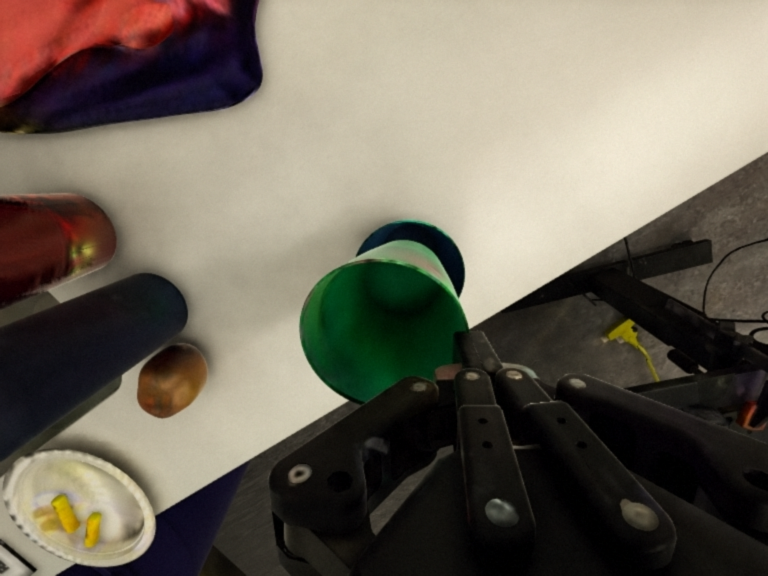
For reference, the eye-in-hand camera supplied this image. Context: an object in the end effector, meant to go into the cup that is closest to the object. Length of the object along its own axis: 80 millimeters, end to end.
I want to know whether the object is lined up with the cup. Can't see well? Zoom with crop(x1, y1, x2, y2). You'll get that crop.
crop(270, 150, 530, 410)
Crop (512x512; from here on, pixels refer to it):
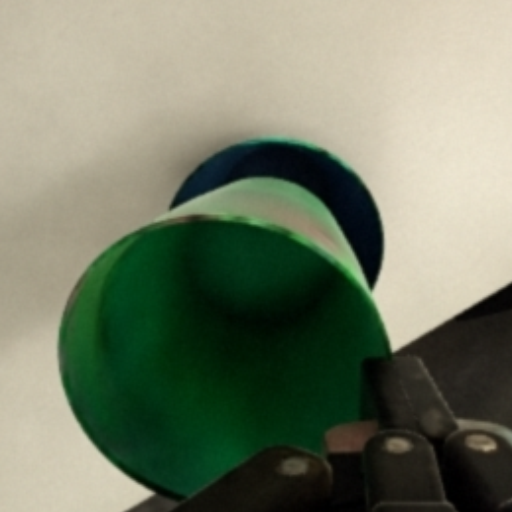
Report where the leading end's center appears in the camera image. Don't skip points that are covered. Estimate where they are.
(263, 253)
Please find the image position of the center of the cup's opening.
(272, 249)
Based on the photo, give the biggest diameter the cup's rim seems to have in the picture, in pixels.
215 px
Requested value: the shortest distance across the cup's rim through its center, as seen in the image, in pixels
204 px
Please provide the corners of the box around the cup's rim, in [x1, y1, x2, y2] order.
[166, 142, 381, 347]
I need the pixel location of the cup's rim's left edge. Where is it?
(165, 244)
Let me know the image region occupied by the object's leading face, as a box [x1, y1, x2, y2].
[186, 176, 344, 324]
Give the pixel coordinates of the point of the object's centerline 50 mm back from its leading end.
(242, 320)
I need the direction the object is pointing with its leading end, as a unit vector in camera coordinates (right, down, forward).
[0.16, -0.38, 0.91]
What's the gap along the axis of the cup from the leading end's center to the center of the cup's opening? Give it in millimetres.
21 mm
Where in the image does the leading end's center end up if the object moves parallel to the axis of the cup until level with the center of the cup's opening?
(264, 236)
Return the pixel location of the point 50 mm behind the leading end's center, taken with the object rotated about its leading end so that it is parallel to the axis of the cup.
(260, 309)
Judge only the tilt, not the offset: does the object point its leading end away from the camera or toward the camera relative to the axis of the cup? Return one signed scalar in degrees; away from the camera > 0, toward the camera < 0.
-4
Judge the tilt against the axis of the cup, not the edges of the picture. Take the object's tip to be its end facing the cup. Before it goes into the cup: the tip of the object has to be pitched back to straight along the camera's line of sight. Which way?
Away from the lens
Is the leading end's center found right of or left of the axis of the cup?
Left
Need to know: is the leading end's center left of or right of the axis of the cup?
Left
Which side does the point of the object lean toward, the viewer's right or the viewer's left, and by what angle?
The viewer's right, 5°
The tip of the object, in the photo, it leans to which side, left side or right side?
right
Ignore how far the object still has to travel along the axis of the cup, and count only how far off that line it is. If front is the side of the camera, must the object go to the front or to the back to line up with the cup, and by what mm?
To the back, 5 mm.
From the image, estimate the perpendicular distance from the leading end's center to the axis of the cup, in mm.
6 mm
